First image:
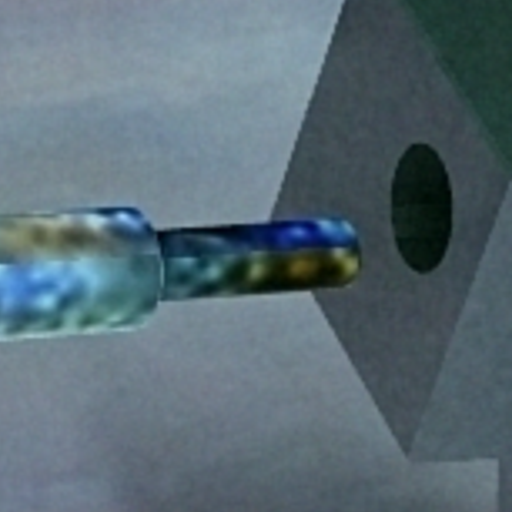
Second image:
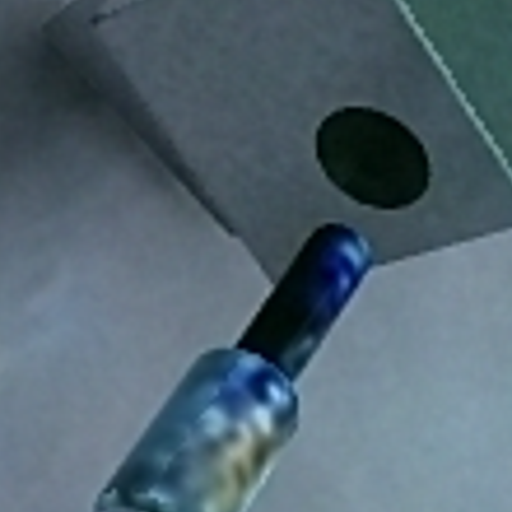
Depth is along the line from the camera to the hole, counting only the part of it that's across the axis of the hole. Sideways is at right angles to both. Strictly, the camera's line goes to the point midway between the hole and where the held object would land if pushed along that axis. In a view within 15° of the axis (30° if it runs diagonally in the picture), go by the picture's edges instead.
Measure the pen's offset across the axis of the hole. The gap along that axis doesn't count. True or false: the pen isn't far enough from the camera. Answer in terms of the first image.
True
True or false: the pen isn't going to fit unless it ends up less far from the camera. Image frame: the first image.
False
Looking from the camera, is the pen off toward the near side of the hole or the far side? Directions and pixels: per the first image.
Near side
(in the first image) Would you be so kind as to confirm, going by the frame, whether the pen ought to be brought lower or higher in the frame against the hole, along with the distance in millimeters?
Higher, 3.5 mm
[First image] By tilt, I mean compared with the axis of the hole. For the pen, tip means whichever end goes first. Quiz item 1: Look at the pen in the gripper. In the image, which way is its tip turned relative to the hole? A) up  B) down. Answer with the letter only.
A
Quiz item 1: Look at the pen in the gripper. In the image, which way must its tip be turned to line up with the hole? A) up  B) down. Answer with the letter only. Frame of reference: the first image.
B
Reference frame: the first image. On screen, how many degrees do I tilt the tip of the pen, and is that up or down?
2°, down
